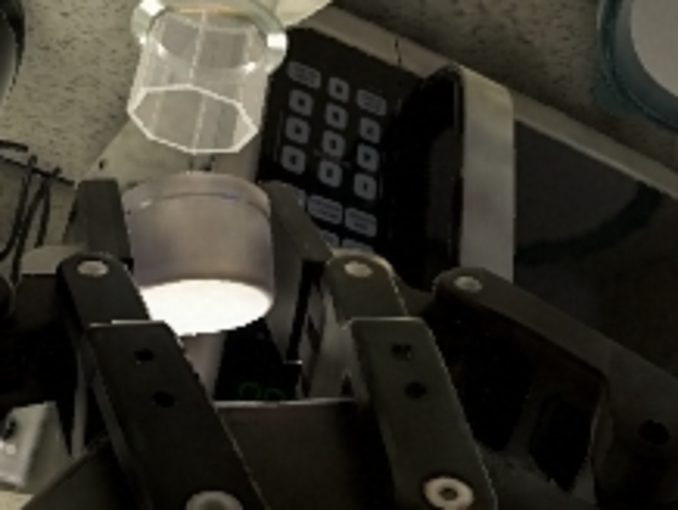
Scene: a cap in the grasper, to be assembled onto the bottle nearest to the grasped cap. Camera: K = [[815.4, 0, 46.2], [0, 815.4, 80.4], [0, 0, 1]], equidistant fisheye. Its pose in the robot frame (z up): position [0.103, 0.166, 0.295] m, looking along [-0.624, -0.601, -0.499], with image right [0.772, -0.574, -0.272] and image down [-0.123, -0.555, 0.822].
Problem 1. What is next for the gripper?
Swing the cap's rear end 14° left and 3° away from the camera, pivoting on its leading end. Shift the cap 3.7 mm left and 12.7 mm toward the camera. Then push it straight on.
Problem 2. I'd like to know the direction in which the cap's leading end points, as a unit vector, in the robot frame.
[-0.23, 0.09, -0.97]
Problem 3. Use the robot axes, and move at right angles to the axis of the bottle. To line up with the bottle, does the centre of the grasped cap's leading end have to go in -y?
no
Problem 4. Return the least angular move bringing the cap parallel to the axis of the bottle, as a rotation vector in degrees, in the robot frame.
[-5, -13, 0]
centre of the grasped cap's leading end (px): (191, 208)
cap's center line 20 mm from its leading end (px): (195, 300)
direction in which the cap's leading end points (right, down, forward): [0.04, -0.82, 0.57]
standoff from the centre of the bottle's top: 12.6 mm
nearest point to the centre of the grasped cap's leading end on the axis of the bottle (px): (178, 177)
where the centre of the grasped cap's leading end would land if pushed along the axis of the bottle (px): (202, 154)
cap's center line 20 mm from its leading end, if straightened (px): (170, 300)
